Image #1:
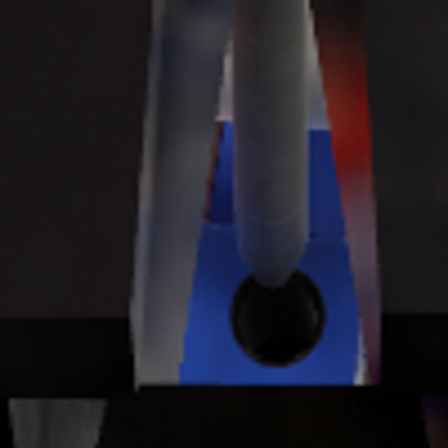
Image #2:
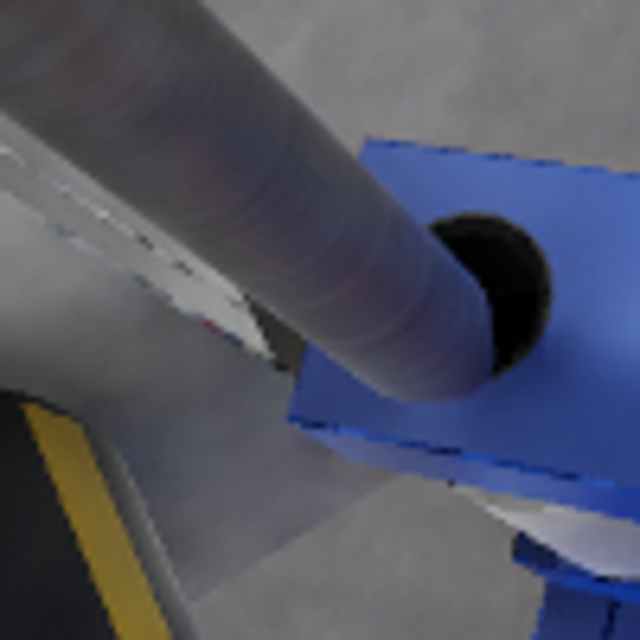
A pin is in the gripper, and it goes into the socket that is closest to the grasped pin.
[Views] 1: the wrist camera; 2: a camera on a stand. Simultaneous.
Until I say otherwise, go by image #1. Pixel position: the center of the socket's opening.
[277, 314]
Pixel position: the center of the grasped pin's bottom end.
[272, 266]
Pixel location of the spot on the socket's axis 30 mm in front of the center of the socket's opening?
[255, 100]
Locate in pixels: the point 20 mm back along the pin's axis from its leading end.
[270, 135]
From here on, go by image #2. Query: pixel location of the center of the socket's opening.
[464, 298]
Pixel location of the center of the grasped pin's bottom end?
[456, 362]
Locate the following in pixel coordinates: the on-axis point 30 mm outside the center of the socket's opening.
[210, 37]
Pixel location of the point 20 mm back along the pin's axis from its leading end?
[277, 205]
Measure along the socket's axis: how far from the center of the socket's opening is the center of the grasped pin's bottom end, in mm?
1.2 mm
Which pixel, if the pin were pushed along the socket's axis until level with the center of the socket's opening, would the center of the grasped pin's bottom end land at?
[463, 369]
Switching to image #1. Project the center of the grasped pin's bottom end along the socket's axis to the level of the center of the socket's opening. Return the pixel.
[272, 274]
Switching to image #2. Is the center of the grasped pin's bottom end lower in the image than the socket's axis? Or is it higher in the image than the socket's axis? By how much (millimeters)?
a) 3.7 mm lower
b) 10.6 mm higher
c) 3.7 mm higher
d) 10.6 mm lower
a
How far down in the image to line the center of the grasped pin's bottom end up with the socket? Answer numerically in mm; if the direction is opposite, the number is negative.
-3.7
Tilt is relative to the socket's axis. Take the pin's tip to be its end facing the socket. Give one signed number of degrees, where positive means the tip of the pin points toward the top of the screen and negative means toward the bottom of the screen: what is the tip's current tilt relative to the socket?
-2.5
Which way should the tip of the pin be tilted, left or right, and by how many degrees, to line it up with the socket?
Left, 3.0 degrees
